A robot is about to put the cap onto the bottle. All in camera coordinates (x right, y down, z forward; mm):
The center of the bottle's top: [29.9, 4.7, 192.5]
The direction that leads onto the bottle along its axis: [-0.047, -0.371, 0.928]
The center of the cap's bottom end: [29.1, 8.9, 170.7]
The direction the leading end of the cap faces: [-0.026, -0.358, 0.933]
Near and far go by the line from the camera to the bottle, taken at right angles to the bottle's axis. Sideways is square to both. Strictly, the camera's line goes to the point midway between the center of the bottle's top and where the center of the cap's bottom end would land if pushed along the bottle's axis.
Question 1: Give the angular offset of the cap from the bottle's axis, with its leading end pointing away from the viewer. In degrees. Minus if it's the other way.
1
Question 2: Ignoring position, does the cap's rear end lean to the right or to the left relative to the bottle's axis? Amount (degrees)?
left, 1 degree
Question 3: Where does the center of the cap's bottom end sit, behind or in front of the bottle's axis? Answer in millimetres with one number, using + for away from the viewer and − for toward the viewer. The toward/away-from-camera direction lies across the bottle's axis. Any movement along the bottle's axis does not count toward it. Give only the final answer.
-4.6
